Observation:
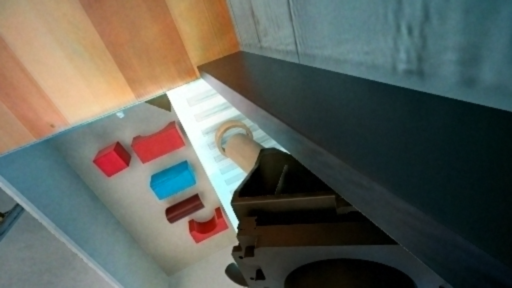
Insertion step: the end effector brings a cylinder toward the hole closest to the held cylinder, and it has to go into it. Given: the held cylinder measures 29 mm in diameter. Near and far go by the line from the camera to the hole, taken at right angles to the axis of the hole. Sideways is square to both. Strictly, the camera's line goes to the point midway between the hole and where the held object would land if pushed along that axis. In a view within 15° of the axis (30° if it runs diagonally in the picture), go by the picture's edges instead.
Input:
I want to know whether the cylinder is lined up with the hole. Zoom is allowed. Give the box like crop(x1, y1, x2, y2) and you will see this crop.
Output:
crop(190, 100, 290, 200)
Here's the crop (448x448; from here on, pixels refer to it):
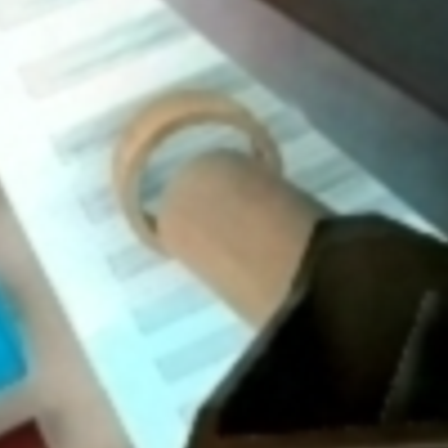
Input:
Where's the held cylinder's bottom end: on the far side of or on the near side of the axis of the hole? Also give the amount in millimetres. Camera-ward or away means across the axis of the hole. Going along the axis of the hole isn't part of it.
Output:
Near side, 1.8 mm
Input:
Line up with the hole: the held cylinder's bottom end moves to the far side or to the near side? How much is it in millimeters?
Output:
Far side, 1.8 mm
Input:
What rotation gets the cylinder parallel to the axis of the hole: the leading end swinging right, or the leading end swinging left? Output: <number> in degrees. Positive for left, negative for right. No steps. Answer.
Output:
-12
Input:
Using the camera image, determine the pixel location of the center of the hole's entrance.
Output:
(205, 188)
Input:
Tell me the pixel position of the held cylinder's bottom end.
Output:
(214, 208)
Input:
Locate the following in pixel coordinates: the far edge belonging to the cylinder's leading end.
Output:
(240, 252)
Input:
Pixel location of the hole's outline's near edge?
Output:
(172, 135)
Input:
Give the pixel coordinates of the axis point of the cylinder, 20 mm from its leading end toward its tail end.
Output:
(257, 241)
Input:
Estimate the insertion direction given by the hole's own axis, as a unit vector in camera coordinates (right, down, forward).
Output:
[-0.32, -0.41, 0.85]
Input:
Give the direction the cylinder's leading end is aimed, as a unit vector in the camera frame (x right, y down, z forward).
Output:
[-0.52, -0.34, 0.78]
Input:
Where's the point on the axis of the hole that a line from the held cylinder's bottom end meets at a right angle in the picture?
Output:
(220, 212)
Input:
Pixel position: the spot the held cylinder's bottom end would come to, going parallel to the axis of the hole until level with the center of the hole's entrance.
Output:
(199, 184)
